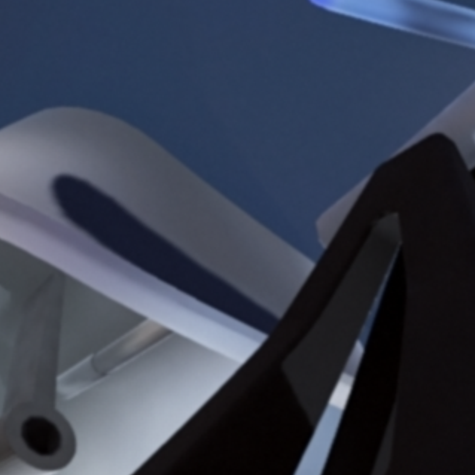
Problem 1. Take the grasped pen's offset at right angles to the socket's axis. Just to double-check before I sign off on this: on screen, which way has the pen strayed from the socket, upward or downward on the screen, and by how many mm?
Upward, 5 mm
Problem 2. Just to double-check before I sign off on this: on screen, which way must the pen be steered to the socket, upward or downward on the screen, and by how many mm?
Downward, 5 mm
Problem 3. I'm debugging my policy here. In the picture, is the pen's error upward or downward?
Upward
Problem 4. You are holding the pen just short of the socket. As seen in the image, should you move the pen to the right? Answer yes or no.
No
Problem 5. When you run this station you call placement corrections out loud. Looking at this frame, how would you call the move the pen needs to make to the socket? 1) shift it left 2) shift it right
1
